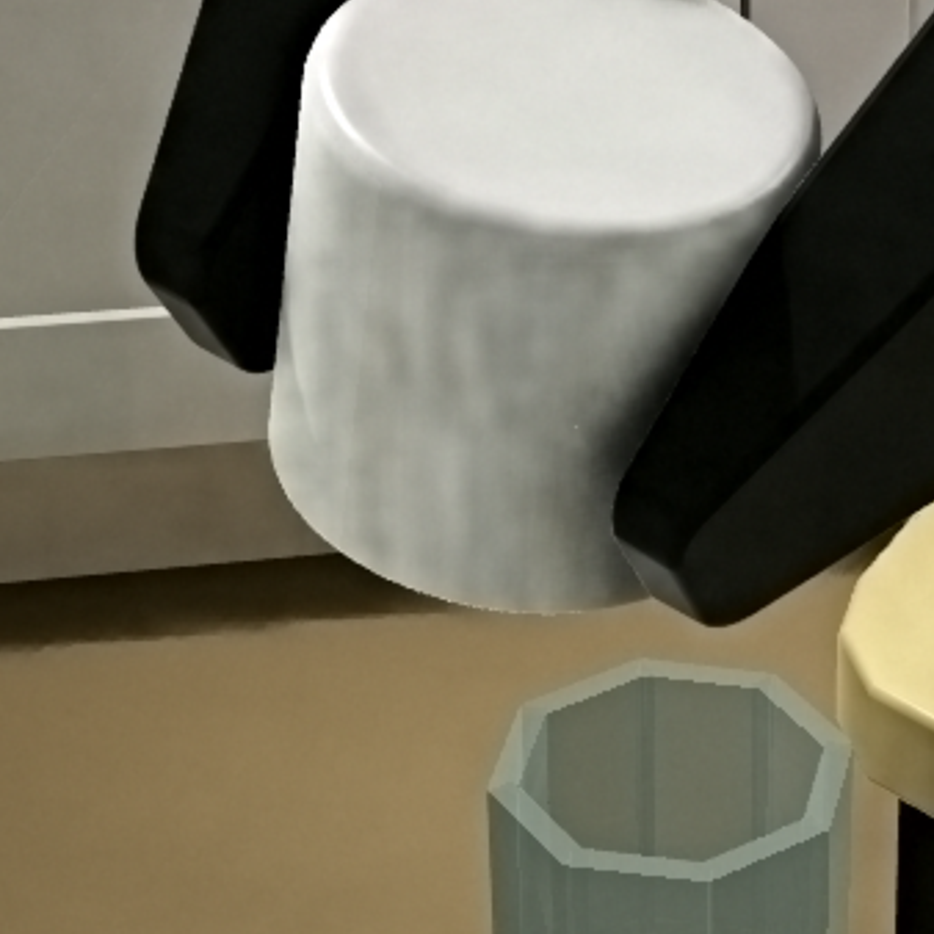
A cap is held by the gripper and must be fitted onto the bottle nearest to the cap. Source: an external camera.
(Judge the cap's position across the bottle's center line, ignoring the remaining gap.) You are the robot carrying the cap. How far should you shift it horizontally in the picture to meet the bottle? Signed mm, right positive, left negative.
+6.9 mm

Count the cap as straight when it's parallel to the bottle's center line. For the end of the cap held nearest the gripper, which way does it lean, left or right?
right

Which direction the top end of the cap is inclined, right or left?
It is inclined to the right.

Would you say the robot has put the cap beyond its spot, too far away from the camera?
Yes

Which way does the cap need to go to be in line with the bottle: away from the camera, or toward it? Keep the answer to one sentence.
It needs to go toward the camera.

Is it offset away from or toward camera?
Away

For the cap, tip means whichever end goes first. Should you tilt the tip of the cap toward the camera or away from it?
toward
